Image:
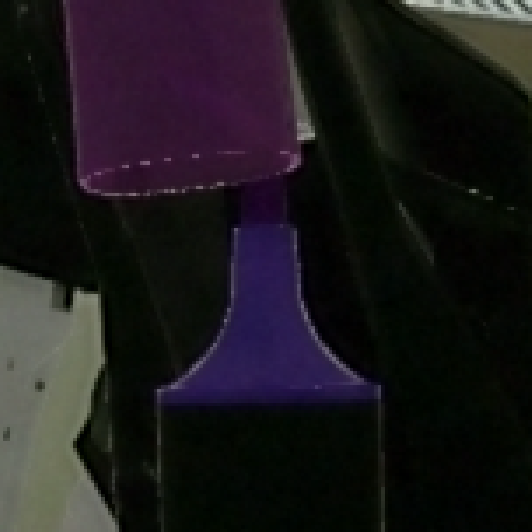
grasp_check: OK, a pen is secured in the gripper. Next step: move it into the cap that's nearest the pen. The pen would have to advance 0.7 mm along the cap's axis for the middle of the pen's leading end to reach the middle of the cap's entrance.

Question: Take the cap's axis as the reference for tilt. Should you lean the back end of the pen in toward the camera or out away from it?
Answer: toward

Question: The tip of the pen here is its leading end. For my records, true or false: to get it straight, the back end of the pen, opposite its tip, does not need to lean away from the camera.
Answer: True

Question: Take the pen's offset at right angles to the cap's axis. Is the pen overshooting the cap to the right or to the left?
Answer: right

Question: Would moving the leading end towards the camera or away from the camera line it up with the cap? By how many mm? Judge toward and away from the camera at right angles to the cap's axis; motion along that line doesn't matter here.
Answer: 1 mm towards

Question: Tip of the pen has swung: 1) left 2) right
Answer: 2

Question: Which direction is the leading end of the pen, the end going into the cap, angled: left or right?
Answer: right

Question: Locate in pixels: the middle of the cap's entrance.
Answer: [190, 173]

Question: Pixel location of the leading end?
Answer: [264, 173]

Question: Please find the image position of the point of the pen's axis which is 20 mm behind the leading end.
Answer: [268, 337]

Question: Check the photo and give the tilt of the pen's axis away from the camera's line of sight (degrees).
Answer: 81

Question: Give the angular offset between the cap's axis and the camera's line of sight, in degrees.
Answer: 76

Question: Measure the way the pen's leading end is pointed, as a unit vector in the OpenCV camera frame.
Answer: [-0.02, -1.00, -0.04]

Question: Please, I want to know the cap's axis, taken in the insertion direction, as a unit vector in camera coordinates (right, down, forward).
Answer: [-0.10, -0.99, 0.04]

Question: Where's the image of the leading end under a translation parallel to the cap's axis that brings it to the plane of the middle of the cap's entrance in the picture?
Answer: [263, 167]
